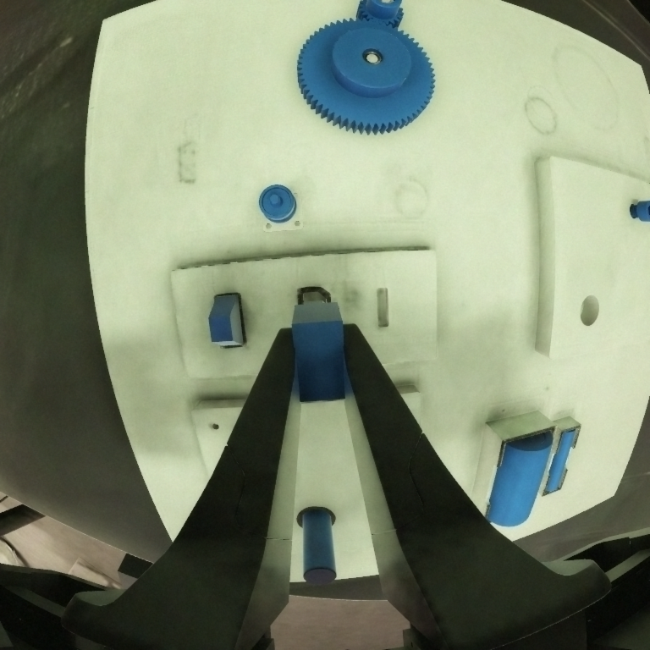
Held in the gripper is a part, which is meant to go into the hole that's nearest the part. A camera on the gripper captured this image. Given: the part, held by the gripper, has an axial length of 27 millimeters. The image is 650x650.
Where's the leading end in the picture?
(318, 326)
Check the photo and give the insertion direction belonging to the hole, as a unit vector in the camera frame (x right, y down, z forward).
[-0.05, -0.23, 0.97]
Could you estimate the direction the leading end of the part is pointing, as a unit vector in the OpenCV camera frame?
[-0.04, -0.33, 0.94]
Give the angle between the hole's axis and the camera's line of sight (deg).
11
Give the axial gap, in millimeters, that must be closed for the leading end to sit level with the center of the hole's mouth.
Unclear when looking along the axis: about 24 to 39 mm. A side view would settle it.
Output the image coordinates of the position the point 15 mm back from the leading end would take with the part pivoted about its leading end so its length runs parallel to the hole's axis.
(319, 339)
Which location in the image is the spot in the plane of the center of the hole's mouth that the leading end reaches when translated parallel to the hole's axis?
(315, 306)
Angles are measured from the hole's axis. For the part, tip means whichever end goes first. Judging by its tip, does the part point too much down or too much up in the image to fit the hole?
up
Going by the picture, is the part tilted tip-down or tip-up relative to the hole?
tip-up
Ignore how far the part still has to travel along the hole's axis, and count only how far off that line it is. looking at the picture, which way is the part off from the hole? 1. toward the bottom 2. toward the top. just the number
2
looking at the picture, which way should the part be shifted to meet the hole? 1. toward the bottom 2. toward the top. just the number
1
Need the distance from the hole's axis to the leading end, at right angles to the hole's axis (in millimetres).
2.9
